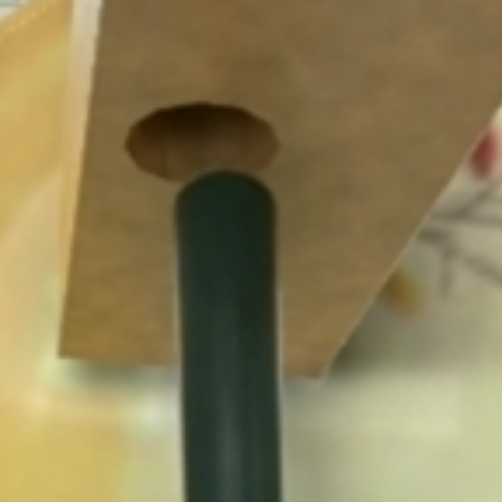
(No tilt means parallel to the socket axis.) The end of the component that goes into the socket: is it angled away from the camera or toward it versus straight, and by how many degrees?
Away from the camera, 2°
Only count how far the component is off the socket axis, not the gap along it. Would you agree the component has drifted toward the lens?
No
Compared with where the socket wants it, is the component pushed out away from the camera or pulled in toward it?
Pushed out
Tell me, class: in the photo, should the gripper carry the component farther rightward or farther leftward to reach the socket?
It should carry it farther leftward.
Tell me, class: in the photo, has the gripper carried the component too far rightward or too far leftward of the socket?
It has carried it too far rightward.
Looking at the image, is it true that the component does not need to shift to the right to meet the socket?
Yes
